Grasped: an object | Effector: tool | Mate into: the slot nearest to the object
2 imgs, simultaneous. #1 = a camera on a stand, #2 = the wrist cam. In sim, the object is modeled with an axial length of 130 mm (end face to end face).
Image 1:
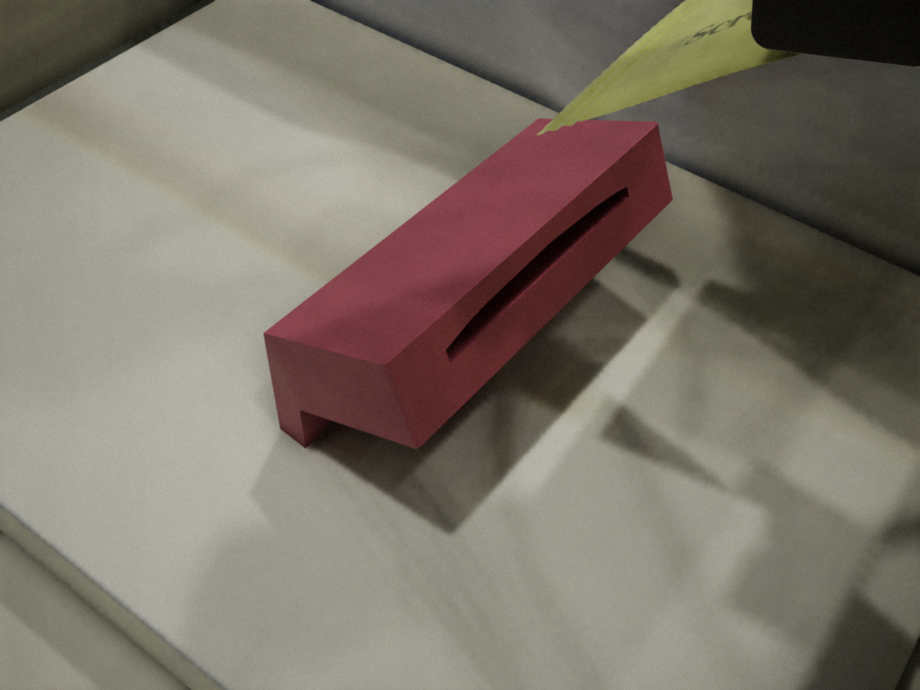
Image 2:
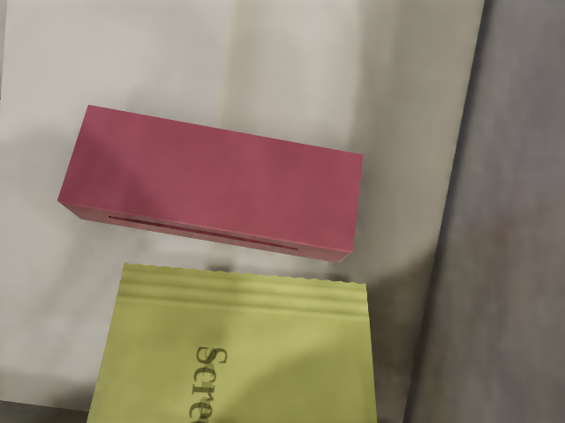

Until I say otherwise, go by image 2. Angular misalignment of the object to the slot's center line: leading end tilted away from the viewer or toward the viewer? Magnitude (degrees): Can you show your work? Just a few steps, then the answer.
If it were straight, the object would be seen about 81° from end-on
It's seen about 69° from end-on
Its rear end leans 81 - 69 = 12° toward the viewer, so its leading end points away from the viewer
Answer: 12 deg away
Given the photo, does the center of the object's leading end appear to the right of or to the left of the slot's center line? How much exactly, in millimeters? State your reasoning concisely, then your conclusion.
Leading end at (247, 272), slot at (204, 232)
Gap along the axis ≈ 15.6 mm
Pushed straight in, it lands at (258, 210)
Its miss has a component of 48.1 px to the right
Scale that way ≈ 3.53 px/mm
Offset = 48.1 / 3.53 = 13.6 mm
Answer: 13.6 mm right
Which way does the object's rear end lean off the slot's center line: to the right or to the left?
right
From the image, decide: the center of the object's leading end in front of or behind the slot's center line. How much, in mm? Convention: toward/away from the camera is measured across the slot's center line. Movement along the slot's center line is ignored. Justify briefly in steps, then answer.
Image 2: leading end at (247, 272), slot at (204, 232)
Image 1: leading end at (618, 58), slot at (544, 262)
Let g be the gap along the axis, d the offset away from image 2's camera, and s the offset to the right in image 2
s ≈ 13.6 mm
In image 2 it looks 7.3 mm out along the axis: 0.98 g + 0.22 d - 0.01 s = 7.3
In image 1 it looks -37.6 mm across the axis (down is positive): 0.84 d - 0.54 s = -37.6
Solving: g = 15.7 mm, d = -36.0 mm
Answer: 36.0 mm in front
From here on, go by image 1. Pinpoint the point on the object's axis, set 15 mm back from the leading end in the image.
(691, 36)
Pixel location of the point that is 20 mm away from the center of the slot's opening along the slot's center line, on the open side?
(629, 274)
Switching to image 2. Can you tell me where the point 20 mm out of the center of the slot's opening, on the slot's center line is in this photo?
(191, 294)
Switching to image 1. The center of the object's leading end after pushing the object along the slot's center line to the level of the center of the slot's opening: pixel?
(549, 60)
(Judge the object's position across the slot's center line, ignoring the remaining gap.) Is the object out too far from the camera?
No
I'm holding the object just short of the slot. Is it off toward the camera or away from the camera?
It's off toward the camera.
